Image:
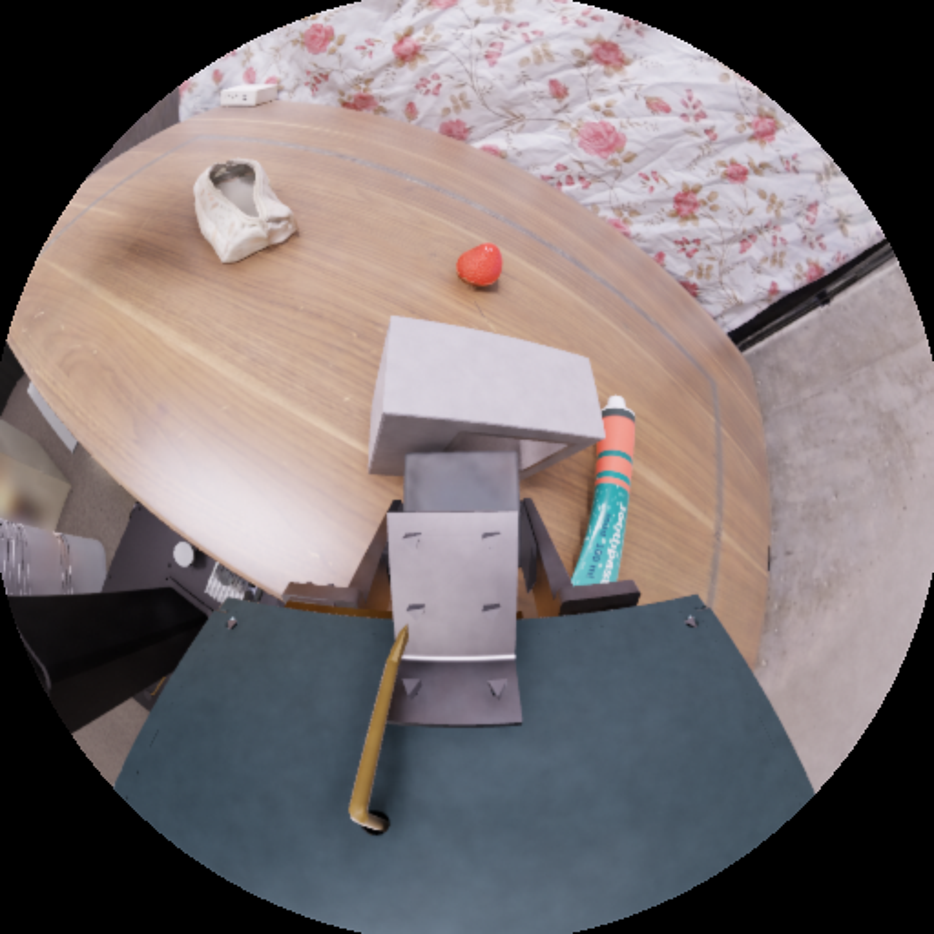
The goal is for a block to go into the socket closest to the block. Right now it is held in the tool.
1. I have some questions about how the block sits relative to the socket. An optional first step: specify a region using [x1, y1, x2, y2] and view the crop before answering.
[310, 300, 620, 610]
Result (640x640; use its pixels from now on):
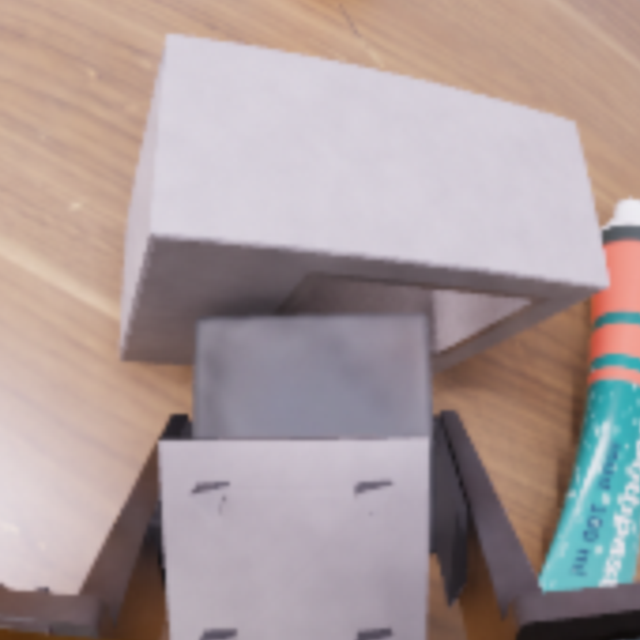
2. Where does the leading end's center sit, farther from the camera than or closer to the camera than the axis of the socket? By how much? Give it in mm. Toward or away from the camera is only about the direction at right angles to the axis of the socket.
Unclear from this view: probably between 0 mm and 14 mm farther. A closer look or another angle would help.
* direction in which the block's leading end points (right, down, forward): [-0.02, -0.97, 0.26]
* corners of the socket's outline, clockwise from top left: [320, 278], [534, 300], [438, 352], [261, 342]
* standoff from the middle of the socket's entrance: 3 mm
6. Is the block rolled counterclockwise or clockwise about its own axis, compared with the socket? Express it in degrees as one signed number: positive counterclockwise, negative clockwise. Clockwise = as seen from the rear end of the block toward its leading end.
20.3
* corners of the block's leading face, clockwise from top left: [194, 315], [428, 311], [406, 359], [224, 362]
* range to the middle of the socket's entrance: 17.8 cm
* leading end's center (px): [313, 340]
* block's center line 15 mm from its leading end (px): [313, 395]
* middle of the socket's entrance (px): [390, 322]
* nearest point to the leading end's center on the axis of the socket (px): [391, 332]
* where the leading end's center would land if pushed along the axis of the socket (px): [312, 330]
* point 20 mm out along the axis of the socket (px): [396, 397]
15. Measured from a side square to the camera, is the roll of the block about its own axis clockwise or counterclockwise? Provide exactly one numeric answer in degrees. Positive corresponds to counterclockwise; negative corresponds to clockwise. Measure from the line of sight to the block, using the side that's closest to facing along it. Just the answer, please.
1.0
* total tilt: 1.8°
